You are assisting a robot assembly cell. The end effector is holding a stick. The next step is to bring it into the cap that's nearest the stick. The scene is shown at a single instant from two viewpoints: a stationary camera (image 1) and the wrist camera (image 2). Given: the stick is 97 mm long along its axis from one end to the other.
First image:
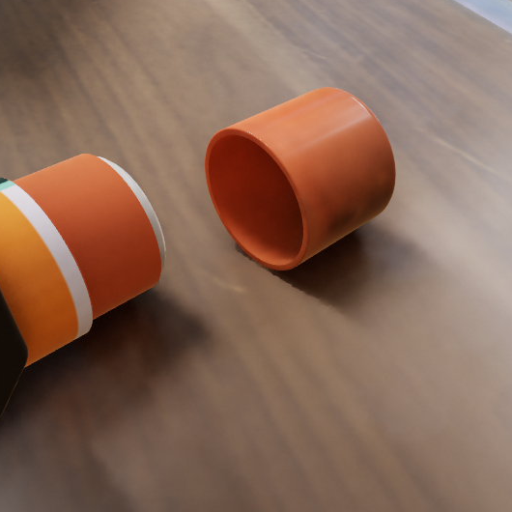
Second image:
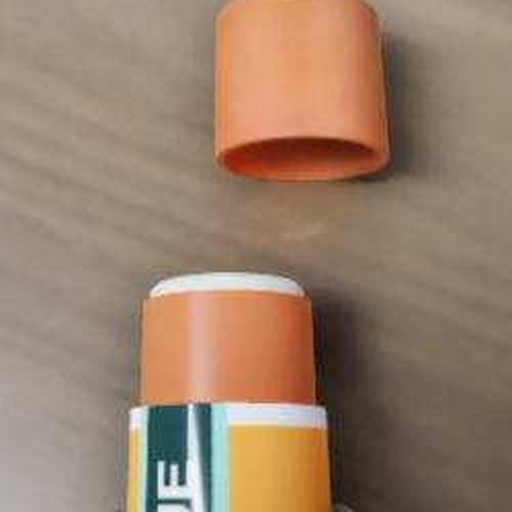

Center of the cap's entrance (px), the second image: [301, 161]
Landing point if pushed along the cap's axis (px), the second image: [227, 161]
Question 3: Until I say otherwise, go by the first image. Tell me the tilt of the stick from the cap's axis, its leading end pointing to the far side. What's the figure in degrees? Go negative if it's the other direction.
1
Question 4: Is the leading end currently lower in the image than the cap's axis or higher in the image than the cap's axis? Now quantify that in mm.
Higher, 7.4 mm
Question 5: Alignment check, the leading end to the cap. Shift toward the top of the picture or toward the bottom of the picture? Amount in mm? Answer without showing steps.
Down, 7.4 mm
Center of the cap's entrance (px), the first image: [254, 202]
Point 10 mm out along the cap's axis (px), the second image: [303, 225]
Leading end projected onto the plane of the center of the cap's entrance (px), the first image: [211, 177]
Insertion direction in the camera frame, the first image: [0.66, -0.50, 0.56]
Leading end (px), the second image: [227, 286]
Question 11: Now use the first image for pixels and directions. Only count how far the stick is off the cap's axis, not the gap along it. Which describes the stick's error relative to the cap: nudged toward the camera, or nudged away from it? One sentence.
It's nudged away from the camera.
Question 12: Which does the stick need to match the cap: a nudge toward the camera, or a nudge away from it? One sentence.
It needs a nudge toward the camera.
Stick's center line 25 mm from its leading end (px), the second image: [228, 476]
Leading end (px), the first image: [126, 218]
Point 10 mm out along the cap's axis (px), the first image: [210, 225]
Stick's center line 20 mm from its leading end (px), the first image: [20, 268]
